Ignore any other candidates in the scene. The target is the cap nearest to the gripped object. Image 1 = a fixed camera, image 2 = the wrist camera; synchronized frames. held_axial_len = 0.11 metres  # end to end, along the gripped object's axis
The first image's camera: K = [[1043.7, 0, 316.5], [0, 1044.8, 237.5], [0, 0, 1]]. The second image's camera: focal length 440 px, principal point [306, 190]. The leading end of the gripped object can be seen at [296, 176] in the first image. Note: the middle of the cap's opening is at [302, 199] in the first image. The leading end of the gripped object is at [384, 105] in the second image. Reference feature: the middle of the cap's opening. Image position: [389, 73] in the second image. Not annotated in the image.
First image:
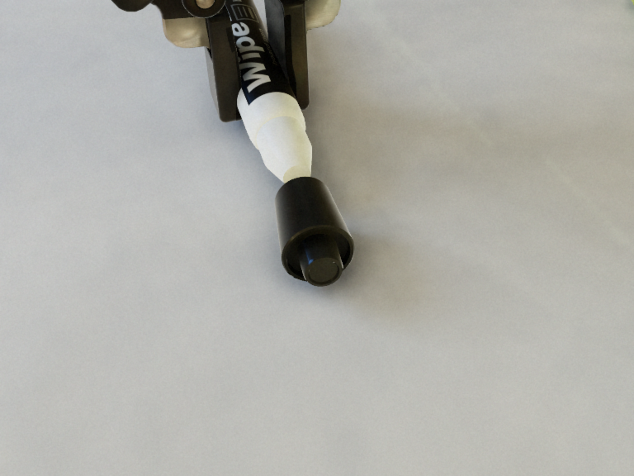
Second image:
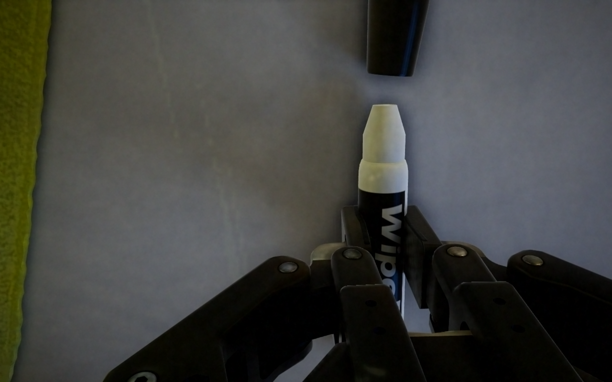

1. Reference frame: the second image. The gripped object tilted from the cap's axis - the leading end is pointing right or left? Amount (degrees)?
5.5° left
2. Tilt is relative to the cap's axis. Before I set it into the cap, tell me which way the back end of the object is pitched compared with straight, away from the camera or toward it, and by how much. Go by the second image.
Toward the camera by 3.0°
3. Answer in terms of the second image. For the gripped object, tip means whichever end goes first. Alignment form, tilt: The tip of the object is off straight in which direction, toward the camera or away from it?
The tip is off straight by 3.0° away from the camera.
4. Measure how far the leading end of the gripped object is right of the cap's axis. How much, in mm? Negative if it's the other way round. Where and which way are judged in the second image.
-0.4
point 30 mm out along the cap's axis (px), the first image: [284, 137]
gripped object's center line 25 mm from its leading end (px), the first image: [275, 123]
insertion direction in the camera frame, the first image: [0.19, 0.63, -0.75]
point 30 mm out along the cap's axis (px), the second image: [378, 161]
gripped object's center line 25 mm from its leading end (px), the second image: [382, 177]
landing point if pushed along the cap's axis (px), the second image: [388, 73]
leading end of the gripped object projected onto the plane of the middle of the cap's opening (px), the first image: [303, 198]
